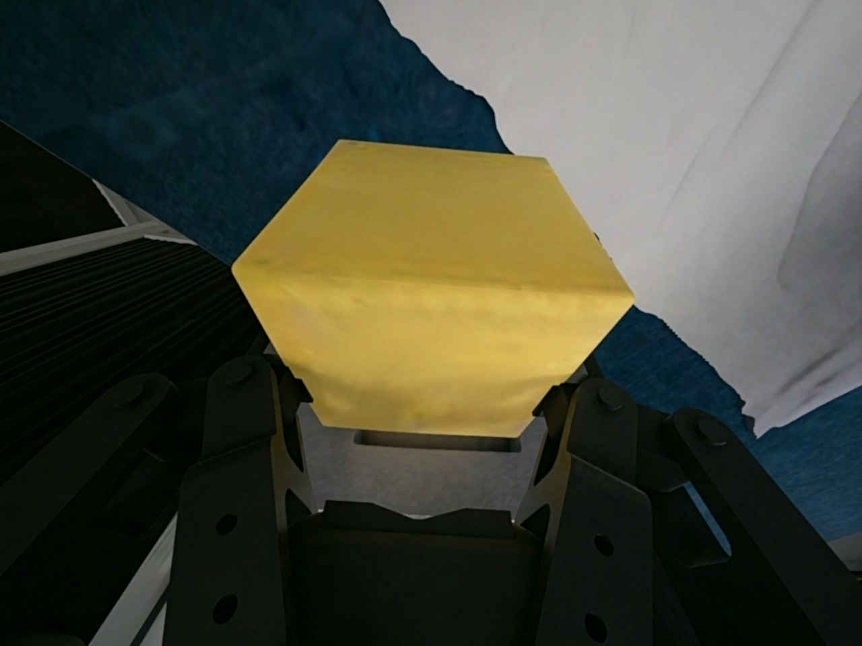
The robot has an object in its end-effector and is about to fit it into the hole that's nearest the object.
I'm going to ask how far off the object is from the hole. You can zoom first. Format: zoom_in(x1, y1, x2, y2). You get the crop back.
zoom_in(120, 130, 570, 580)
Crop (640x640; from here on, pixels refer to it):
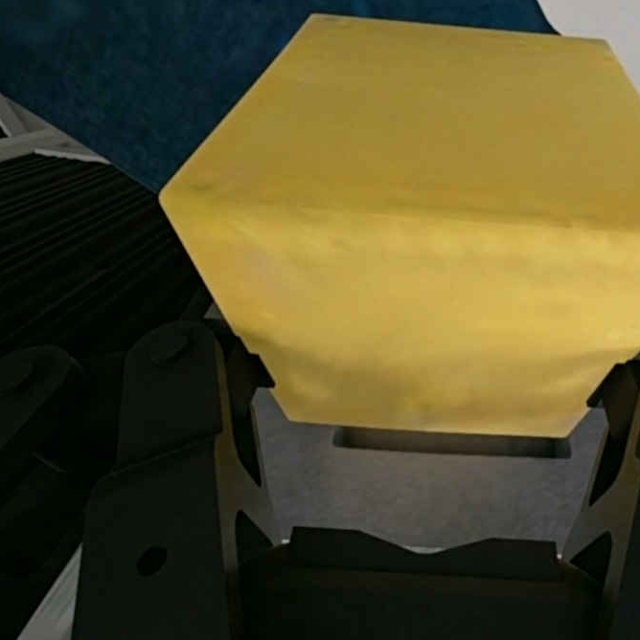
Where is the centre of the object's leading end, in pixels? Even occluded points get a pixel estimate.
(435, 318)
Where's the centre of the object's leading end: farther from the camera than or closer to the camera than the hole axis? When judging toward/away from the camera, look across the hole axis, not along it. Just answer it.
Closer
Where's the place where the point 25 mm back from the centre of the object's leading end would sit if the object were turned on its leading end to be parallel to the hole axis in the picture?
(439, 273)
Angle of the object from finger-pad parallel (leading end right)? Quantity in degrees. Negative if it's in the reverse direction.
-1
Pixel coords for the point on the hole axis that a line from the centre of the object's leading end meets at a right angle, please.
(462, 309)
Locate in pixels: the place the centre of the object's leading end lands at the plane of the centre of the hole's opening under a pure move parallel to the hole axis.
(432, 351)
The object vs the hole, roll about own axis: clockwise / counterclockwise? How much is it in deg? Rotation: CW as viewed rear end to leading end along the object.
0 degrees
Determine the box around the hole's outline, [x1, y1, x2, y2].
[331, 253, 572, 462]
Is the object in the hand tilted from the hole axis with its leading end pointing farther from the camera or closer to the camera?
Closer
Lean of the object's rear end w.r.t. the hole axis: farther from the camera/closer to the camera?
Farther
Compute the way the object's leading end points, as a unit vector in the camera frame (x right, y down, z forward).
[-0.07, 0.66, 0.75]
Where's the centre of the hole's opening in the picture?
(455, 343)
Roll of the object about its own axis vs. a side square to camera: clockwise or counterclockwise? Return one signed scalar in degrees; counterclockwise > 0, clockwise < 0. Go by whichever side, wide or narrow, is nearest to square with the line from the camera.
1
